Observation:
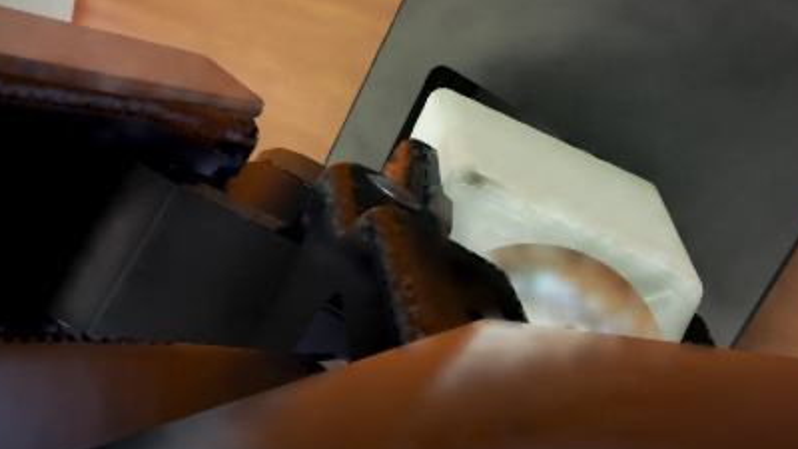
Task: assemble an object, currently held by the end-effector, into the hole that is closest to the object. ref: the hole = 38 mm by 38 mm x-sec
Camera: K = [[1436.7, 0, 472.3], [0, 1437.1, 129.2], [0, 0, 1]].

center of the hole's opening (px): (488, 231)
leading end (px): (496, 248)
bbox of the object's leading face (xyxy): [329, 81, 662, 409]
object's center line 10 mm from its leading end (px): (499, 261)
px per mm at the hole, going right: 6.4
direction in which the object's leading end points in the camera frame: [-0.04, -0.11, 0.99]
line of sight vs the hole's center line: 24 deg
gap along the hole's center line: 9.7 mm
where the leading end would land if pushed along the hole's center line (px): (516, 229)

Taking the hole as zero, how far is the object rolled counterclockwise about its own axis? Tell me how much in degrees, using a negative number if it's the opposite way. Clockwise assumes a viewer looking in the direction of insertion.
3

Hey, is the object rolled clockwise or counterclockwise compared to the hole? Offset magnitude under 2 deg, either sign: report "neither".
counterclockwise

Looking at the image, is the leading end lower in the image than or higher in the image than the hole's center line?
higher

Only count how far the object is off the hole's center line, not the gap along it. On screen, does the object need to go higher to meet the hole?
No

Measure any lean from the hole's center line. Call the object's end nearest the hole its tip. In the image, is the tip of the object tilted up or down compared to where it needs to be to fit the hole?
down

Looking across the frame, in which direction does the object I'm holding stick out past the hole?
To the right.
